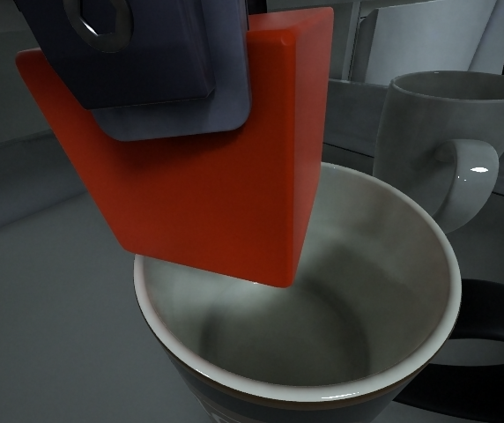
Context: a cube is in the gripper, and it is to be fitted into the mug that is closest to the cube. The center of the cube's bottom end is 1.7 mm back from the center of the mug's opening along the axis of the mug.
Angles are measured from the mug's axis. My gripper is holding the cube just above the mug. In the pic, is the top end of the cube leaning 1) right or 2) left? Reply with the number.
2

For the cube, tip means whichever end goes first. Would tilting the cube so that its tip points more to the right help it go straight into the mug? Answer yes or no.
no

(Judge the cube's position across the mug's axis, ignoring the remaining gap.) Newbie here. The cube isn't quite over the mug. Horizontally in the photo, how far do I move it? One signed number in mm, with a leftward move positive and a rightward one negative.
-16.5 mm

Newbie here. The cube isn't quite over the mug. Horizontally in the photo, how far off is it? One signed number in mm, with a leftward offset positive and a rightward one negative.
+16.5 mm

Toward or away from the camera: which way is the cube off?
Away from the camera

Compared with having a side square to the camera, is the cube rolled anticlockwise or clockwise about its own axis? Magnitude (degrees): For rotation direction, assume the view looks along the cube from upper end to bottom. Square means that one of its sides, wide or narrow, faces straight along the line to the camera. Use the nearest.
clockwise, 29 degrees

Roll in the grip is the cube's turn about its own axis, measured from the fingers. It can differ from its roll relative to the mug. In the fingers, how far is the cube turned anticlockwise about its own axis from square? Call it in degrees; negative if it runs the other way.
-14

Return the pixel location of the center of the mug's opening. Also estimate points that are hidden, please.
(284, 226)

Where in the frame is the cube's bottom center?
(232, 211)

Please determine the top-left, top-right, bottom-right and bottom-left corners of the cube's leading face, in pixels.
(200, 168), (320, 179), (291, 293), (121, 252)

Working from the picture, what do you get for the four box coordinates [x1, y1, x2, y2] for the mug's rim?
[142, 161, 447, 384]

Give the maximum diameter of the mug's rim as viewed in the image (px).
305 px

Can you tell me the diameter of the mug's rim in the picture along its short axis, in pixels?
221 px

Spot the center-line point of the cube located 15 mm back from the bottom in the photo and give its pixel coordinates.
(224, 172)

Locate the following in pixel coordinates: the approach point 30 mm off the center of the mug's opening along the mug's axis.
(288, 132)

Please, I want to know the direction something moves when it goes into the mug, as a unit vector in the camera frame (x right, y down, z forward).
[0.06, 0.78, 0.63]

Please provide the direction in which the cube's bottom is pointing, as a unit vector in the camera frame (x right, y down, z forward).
[0.10, 0.77, 0.63]

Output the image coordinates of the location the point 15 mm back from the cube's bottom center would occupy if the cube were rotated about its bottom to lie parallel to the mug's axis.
(226, 171)

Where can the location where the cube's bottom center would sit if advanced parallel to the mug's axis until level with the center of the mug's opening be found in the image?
(232, 216)

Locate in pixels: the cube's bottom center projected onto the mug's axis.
(285, 222)
